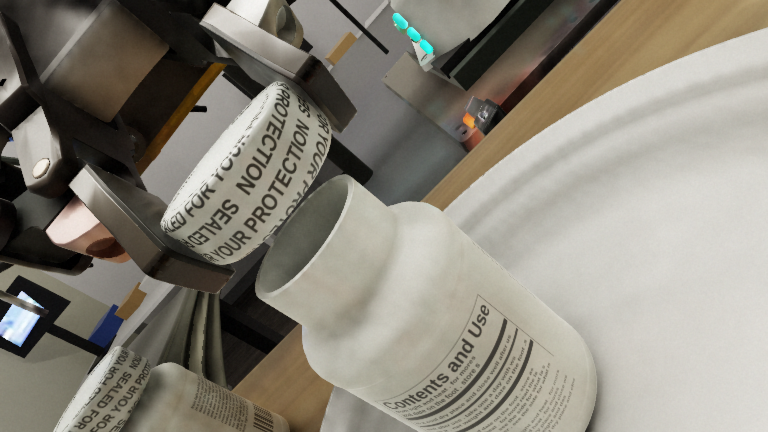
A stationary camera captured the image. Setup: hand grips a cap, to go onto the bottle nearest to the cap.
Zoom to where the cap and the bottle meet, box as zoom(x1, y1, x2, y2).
zoom(170, 90, 440, 360)
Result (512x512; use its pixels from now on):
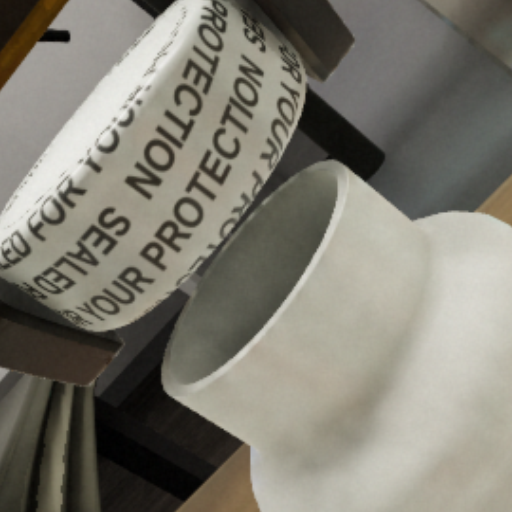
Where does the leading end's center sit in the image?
[202, 196]
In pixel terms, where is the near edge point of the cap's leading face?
[242, 222]
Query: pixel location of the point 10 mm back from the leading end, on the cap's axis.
[131, 143]
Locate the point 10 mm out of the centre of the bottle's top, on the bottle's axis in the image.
[177, 219]
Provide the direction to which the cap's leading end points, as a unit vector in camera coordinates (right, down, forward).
[0.69, 0.58, 0.43]
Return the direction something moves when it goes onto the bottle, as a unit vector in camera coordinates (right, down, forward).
[0.71, 0.58, 0.41]
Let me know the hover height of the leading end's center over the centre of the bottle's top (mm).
7.7
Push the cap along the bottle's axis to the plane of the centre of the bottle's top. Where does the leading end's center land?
[252, 234]
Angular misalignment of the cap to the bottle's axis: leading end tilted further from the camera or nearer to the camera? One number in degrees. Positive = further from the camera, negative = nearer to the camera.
+2
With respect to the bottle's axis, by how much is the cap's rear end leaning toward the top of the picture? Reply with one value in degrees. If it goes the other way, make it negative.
0
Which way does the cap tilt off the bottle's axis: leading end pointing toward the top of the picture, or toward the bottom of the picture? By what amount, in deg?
0 degrees
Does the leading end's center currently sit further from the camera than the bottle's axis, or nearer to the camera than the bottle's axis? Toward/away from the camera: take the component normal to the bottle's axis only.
Further
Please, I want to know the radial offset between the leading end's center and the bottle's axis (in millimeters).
8.8
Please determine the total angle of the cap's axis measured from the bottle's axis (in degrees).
2
